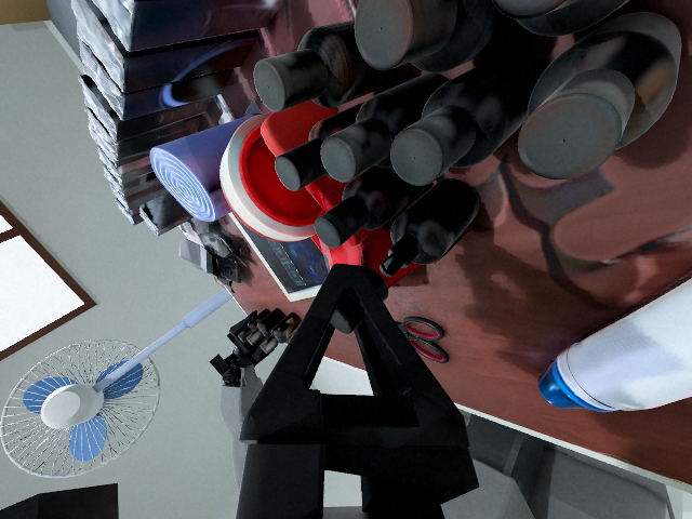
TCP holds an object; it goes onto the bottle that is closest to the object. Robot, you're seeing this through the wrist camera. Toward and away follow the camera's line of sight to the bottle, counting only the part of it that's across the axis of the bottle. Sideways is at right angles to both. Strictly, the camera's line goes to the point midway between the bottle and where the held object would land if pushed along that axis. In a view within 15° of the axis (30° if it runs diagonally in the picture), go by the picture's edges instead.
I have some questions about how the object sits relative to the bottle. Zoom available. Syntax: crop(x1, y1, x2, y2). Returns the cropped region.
crop(310, 240, 420, 350)
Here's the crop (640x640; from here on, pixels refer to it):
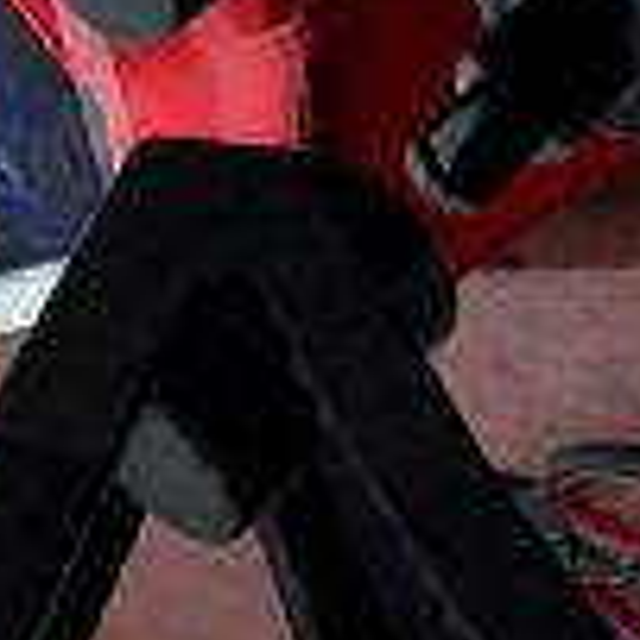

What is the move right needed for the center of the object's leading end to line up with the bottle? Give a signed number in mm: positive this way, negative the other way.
0.2

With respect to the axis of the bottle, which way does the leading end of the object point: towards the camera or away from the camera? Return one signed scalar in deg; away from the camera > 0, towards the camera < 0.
0
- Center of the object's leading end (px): [368, 250]
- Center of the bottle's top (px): [445, 176]
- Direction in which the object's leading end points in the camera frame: [0.68, -0.52, 0.52]
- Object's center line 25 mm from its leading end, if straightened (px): [185, 434]
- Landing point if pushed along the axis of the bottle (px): [442, 176]
